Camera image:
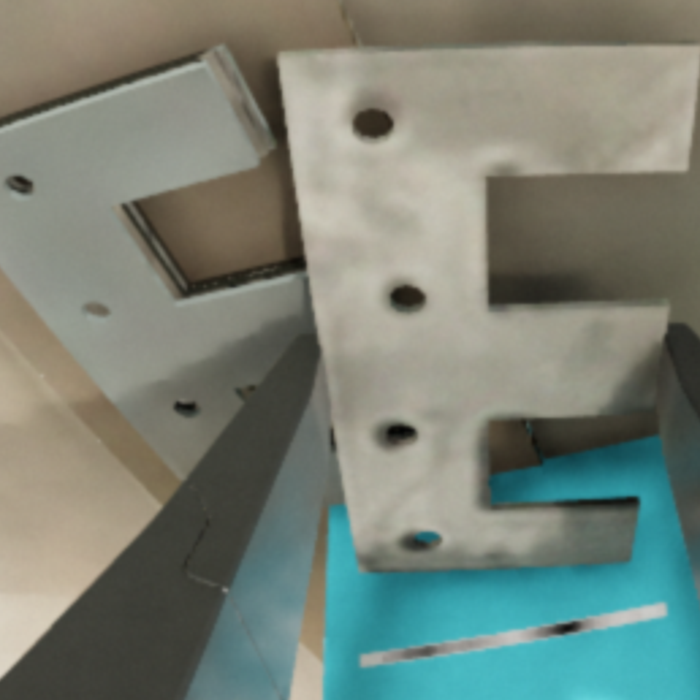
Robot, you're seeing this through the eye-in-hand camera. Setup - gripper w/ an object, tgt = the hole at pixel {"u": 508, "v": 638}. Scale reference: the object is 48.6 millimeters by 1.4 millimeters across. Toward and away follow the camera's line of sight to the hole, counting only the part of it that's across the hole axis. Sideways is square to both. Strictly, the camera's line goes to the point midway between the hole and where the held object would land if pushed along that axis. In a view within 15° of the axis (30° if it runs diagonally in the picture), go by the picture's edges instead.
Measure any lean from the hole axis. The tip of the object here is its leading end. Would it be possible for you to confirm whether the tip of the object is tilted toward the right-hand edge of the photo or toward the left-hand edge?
It is tilted toward the left-hand edge.
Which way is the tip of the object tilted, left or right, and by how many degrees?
Left, 17 degrees
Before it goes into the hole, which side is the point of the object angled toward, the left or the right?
It's angled toward the left.
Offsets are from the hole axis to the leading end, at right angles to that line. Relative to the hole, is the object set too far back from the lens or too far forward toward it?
Too far back from the lens, 8.0 mm.
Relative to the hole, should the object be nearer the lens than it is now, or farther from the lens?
Nearer
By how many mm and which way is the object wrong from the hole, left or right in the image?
5.0 mm right
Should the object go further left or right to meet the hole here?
left
